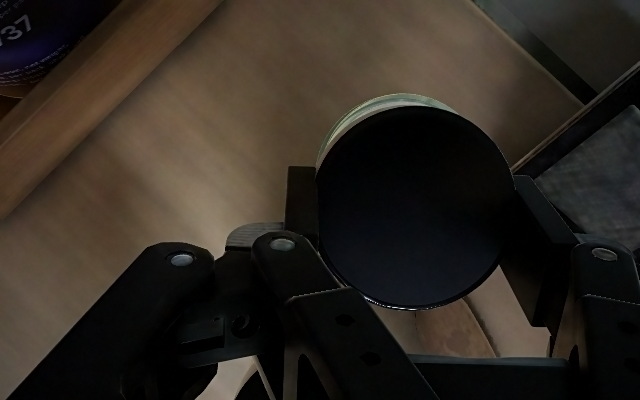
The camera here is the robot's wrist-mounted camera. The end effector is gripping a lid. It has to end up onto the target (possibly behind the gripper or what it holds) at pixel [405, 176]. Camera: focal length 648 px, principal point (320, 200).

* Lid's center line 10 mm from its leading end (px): (412, 209)
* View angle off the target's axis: 11.0°
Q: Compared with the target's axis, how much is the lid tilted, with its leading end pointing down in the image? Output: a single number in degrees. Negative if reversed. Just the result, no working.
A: -11.6
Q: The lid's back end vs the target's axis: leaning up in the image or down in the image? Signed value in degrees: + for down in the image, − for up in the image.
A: 11.6
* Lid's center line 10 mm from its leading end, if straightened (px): (413, 201)
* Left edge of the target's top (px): (319, 175)
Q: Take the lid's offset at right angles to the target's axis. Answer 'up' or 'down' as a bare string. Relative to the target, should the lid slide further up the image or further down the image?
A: up
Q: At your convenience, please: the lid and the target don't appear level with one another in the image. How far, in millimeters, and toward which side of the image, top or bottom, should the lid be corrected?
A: Toward the top, 7.9 mm
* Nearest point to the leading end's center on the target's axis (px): (409, 173)
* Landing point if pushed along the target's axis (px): (402, 205)
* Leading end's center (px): (406, 203)
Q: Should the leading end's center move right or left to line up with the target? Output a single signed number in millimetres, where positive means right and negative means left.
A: 0.9
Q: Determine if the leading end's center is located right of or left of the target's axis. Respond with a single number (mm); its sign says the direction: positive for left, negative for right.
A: 0.9
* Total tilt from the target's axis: 11.6°
